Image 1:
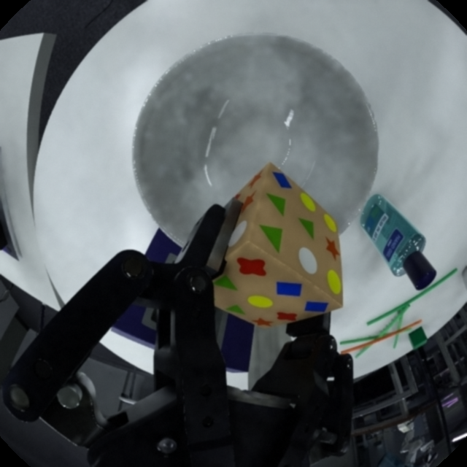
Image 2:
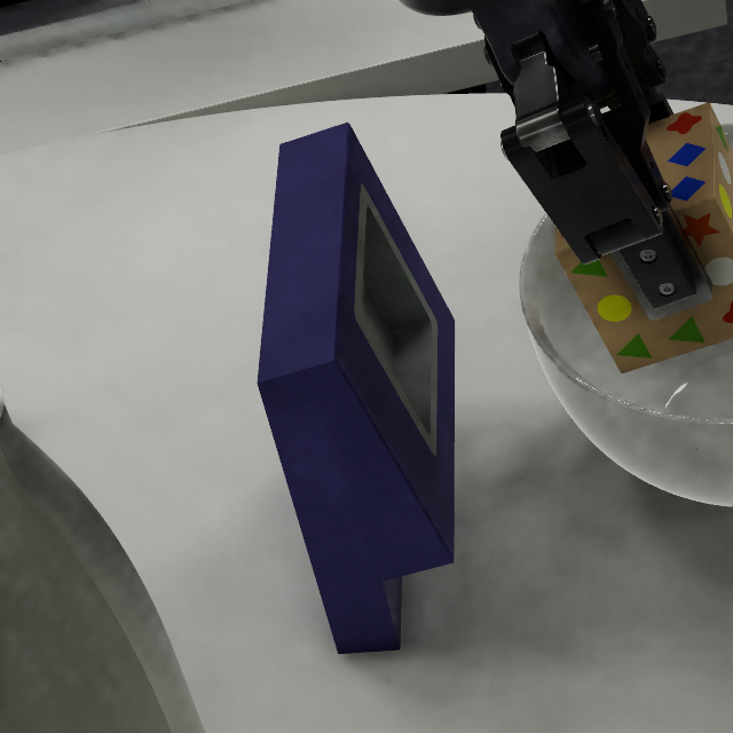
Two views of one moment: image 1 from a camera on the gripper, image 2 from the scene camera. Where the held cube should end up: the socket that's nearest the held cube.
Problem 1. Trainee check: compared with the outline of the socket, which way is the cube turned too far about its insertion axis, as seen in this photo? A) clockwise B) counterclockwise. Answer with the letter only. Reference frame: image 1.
A
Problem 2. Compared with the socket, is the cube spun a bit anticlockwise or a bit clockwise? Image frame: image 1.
clockwise
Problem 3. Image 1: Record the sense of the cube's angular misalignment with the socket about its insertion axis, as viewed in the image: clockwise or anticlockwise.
clockwise
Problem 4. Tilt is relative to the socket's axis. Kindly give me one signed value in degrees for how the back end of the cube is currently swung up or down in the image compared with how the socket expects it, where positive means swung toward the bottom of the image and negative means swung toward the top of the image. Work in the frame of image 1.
+3°
